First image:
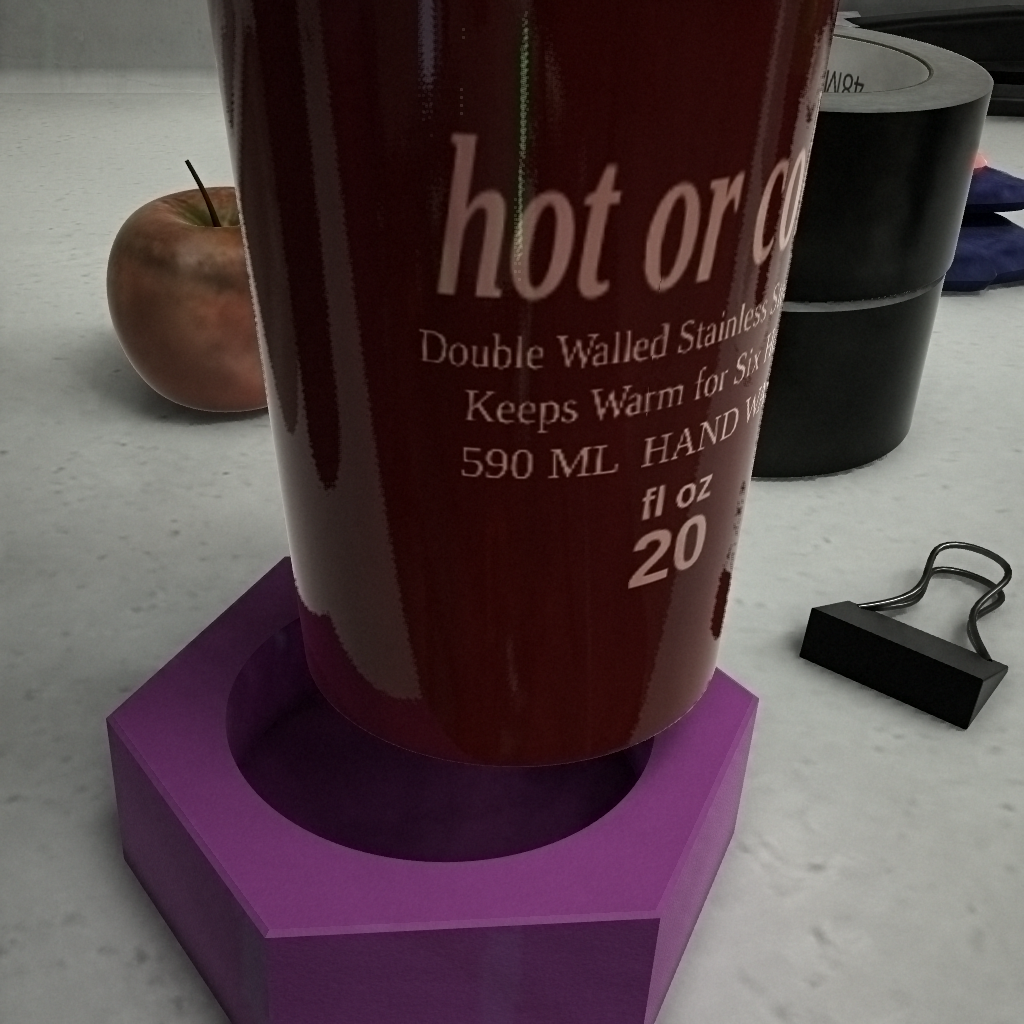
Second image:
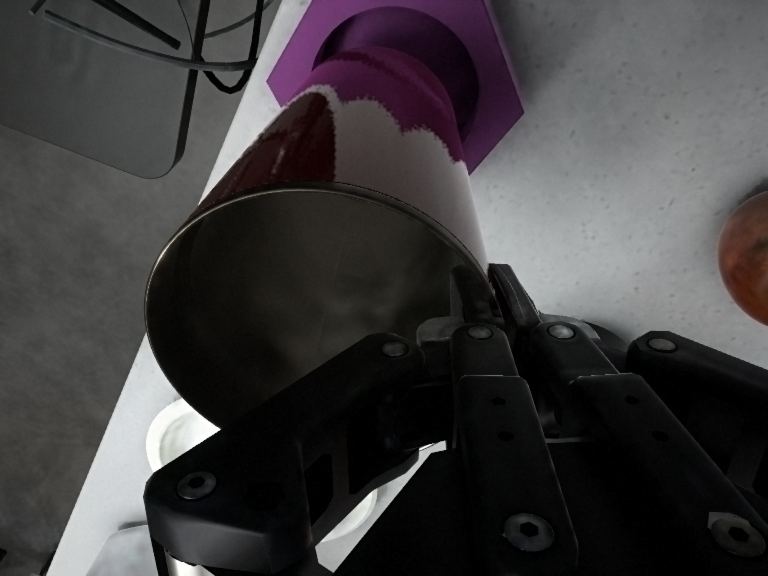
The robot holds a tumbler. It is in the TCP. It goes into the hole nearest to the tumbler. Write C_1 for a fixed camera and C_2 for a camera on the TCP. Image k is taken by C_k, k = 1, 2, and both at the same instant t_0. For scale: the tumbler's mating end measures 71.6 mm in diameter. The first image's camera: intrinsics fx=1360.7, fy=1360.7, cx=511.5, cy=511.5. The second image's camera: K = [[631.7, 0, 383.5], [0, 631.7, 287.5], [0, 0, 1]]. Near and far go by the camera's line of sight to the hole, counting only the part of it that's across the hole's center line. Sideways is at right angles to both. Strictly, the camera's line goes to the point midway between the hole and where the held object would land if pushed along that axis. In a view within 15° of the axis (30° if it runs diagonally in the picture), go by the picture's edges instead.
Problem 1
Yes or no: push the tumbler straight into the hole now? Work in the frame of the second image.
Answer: No. Swing the tumbler's back end 3° left, pivoting on its leading end. Move the tumbler 2.7 mm right and 11.0 mm closer to the camera. Then guide it straight in.
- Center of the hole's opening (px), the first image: (442,705)
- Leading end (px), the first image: (511,640)
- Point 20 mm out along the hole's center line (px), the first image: (445,611)
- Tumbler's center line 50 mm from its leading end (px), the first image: (515,365)
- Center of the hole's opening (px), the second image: (393,97)
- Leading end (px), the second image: (374,129)
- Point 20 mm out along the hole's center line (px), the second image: (386,113)
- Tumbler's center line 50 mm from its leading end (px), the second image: (361,181)
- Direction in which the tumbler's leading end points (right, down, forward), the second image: [0.08, -0.58, 0.81]
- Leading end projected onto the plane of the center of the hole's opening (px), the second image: (378,117)
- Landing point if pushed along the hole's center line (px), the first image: (507,703)
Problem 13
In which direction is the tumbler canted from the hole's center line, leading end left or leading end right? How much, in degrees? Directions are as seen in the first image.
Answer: Right, 2°
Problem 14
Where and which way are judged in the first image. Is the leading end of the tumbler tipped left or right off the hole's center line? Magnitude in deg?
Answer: Right, 2°
